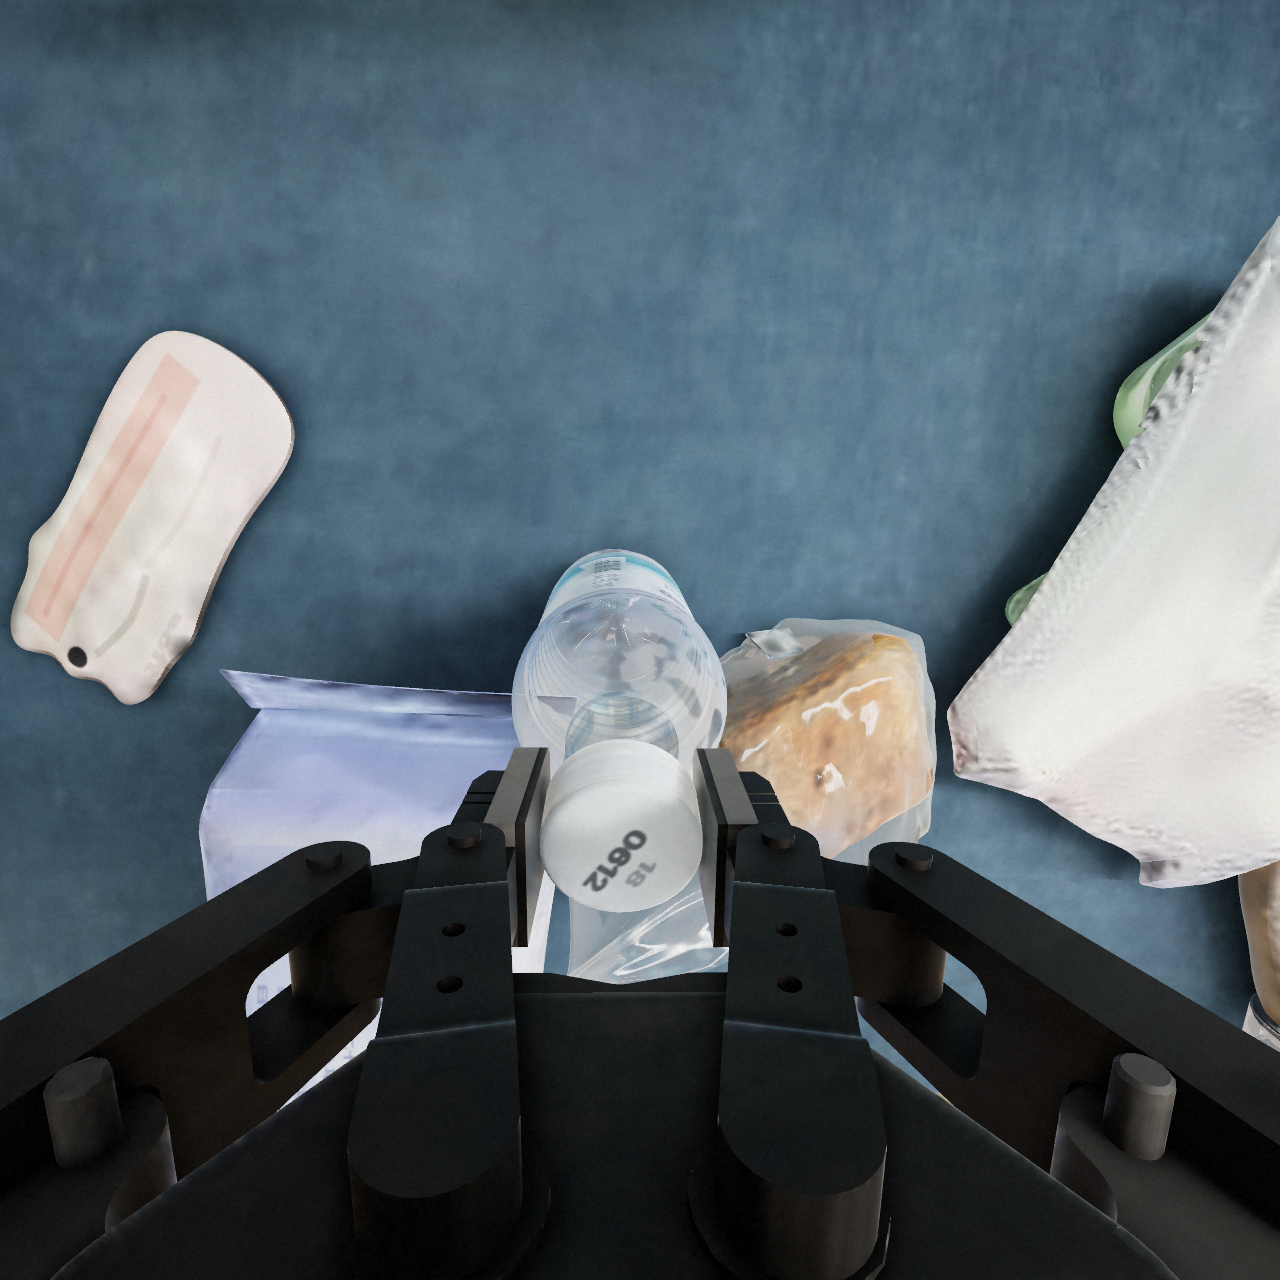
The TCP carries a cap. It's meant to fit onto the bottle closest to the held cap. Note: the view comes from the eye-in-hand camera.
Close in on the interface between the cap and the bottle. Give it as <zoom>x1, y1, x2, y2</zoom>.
<zoom>500, 680, 750, 930</zoom>
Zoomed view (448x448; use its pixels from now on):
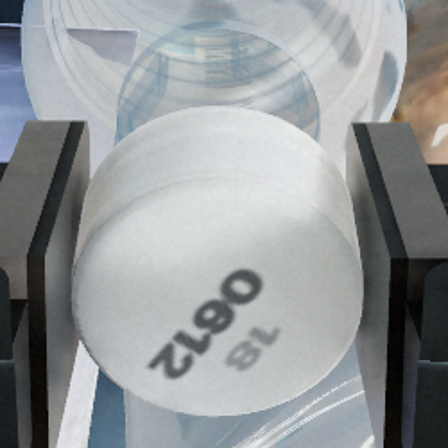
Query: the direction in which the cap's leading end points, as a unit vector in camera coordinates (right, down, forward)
[-0.02, -0.40, 0.92]
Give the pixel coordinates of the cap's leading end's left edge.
(83, 221)
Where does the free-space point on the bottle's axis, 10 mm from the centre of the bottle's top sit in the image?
(221, 205)
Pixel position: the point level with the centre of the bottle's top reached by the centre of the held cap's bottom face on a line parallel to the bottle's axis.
(216, 194)
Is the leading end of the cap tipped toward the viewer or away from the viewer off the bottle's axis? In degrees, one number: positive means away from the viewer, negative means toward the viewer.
-9
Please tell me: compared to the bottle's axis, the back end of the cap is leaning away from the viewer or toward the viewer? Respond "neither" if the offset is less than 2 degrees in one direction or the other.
away
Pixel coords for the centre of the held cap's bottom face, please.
(217, 216)
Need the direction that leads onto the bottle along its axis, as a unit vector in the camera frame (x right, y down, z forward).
[-0.04, -0.25, 0.97]
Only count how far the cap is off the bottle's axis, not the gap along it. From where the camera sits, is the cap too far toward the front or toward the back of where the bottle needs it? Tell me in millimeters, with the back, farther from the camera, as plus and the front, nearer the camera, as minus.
+3.4 mm
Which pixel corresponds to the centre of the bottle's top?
(219, 167)
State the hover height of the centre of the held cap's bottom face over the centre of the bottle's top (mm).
5.7 mm
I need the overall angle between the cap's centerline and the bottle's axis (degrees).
9 degrees
